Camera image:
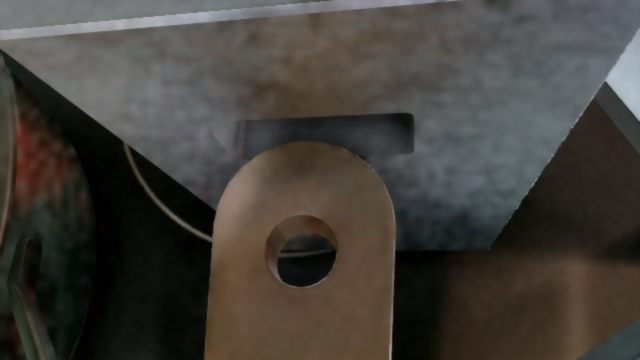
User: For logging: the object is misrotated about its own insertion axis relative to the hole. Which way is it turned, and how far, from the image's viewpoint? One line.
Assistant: clockwise 5 degrees
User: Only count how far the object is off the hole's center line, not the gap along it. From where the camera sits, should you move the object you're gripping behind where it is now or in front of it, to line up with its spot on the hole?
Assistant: In front
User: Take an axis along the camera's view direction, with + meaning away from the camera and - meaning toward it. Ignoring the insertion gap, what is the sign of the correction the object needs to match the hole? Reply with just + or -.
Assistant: -
